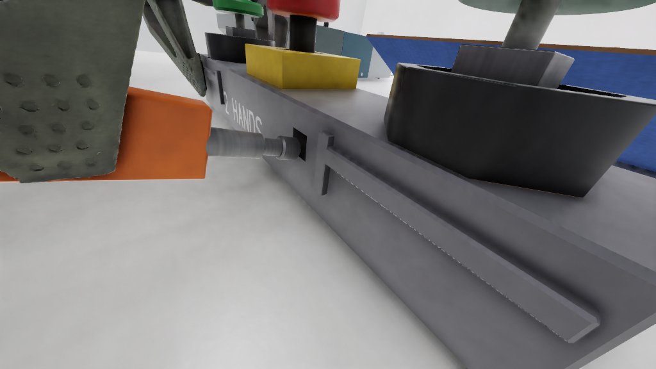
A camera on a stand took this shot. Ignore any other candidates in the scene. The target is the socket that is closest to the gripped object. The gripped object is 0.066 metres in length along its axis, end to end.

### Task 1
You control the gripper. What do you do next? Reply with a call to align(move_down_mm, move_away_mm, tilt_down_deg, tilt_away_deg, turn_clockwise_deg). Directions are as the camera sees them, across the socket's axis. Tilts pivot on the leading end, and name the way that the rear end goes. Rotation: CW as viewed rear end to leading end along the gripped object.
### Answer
align(-1.4, -1.1, 12, 7, 0)
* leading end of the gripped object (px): (295, 149)
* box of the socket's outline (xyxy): [292, 127, 307, 161]
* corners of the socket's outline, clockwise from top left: (293, 127), (307, 136), (305, 161), (292, 151)
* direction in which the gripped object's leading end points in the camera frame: [0.75, -0.03, 0.66]
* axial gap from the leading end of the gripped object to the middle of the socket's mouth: 1 mm
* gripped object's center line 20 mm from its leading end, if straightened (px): (237, 159)
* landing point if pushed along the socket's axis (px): (298, 148)
